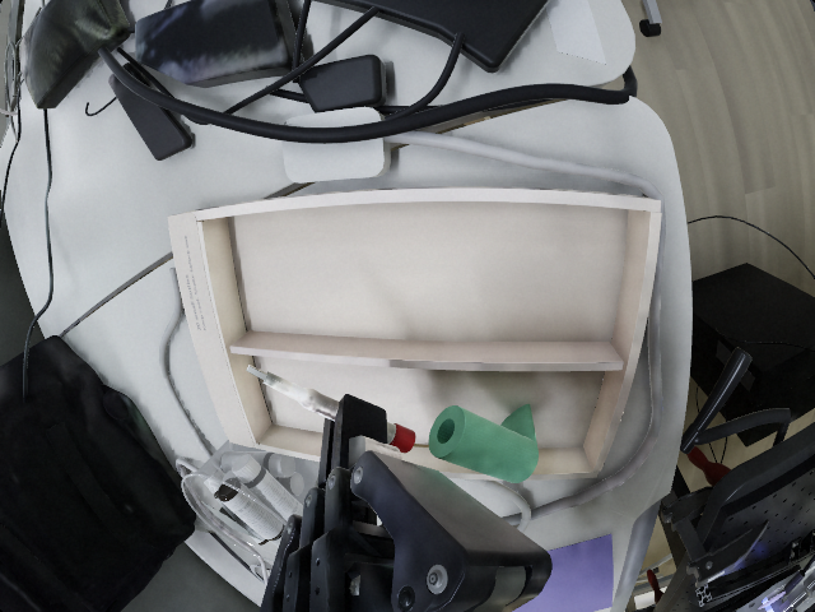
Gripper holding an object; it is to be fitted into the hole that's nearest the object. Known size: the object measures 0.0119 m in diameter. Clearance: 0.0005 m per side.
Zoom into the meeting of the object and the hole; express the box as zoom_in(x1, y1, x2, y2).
zoom_in(360, 390, 490, 520)
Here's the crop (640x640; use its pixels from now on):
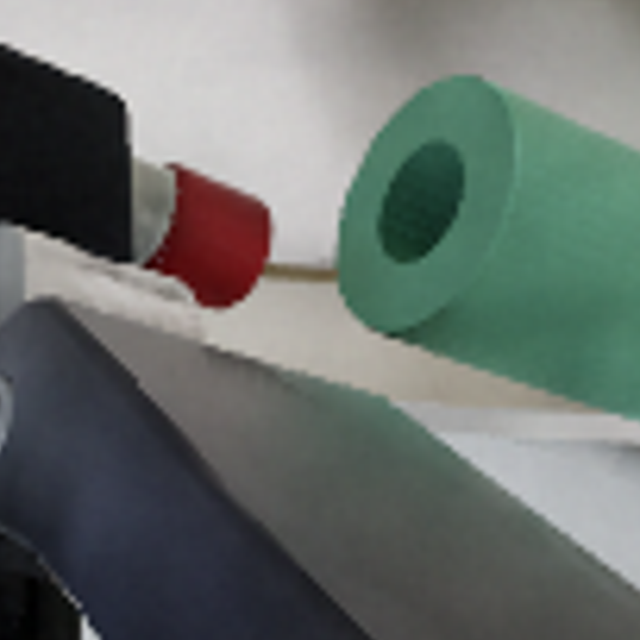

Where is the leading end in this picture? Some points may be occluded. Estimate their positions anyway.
(248, 259)

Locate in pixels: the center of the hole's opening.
(420, 201)

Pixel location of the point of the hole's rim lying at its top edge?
(446, 141)

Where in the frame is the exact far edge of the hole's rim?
(386, 190)

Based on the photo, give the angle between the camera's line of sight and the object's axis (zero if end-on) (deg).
61

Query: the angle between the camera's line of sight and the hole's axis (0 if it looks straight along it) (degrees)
56

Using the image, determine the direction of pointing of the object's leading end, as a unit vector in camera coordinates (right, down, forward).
[0.82, 0.48, 0.32]

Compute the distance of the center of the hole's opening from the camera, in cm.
17.3 cm

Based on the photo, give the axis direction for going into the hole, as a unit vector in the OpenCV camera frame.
[0.81, 0.49, 0.32]

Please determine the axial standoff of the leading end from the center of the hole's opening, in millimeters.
13.7

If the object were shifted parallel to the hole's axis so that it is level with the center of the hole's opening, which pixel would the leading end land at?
(360, 302)

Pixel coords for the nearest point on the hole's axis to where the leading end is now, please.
(310, 154)

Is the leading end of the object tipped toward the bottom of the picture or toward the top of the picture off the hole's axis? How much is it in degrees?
0°

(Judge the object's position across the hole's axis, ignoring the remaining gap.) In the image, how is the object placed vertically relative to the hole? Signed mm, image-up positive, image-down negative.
-11.6 mm

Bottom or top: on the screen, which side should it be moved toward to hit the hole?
top

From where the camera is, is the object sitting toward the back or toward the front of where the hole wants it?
back

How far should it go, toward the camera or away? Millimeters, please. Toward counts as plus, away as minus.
+2.9 mm
